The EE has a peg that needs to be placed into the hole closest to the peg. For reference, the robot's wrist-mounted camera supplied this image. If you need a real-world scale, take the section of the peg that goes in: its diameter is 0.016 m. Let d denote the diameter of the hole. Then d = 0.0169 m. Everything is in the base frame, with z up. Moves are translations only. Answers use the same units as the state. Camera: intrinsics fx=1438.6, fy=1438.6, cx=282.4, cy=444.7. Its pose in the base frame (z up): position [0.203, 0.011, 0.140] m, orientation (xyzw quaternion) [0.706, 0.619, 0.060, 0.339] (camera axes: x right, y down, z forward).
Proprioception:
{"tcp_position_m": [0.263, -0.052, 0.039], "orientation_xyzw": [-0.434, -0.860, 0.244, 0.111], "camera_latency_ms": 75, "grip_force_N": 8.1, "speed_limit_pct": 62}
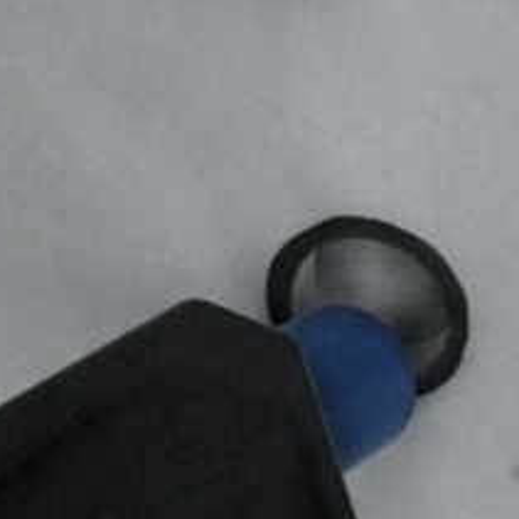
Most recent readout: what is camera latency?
75 ms

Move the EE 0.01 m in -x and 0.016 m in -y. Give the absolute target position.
[0.253, -0.068, 0.039]
